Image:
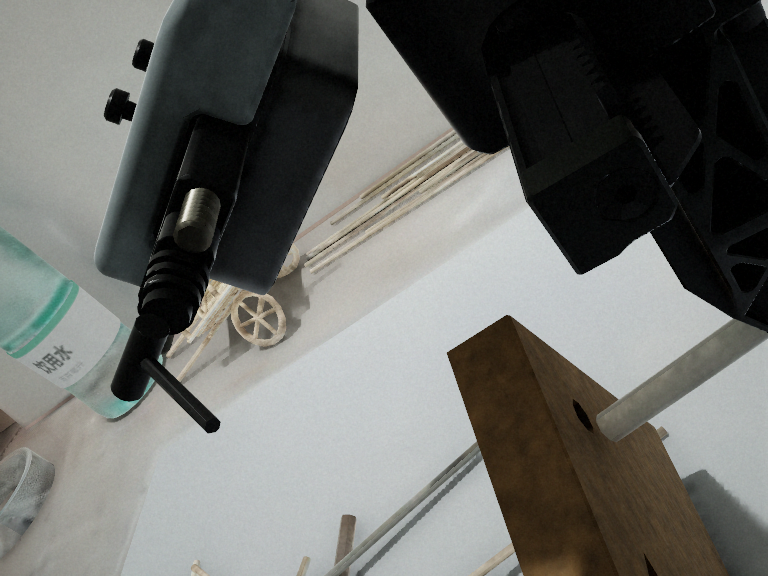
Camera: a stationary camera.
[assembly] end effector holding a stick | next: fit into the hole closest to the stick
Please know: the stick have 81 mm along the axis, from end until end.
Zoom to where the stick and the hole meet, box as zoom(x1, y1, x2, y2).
zoom(560, 310, 750, 500)
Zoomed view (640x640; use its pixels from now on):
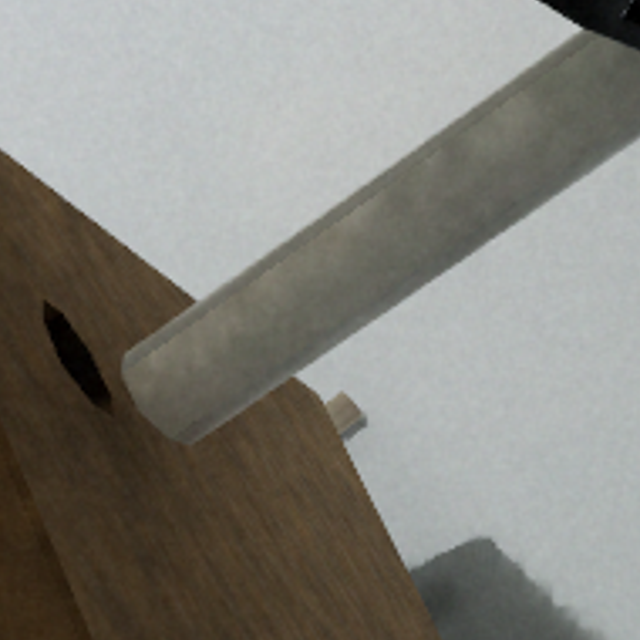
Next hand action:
Tilt the stick's rear end 6° toward the bottom of the picture and 9° away from the viewer, pivoting on its leading end. Move the stick 4.8 mm toward the top of the picture and 1.3 mm toward the viewer. Then guide it straight in.
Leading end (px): (156, 400)
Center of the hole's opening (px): (77, 358)
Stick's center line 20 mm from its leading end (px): (399, 229)
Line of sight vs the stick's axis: 68°
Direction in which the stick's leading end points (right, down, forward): [-0.64, 0.61, 0.46]
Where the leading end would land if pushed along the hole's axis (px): (119, 420)
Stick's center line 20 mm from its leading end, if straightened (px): (428, 252)
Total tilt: 11°
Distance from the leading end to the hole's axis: 5.0 mm
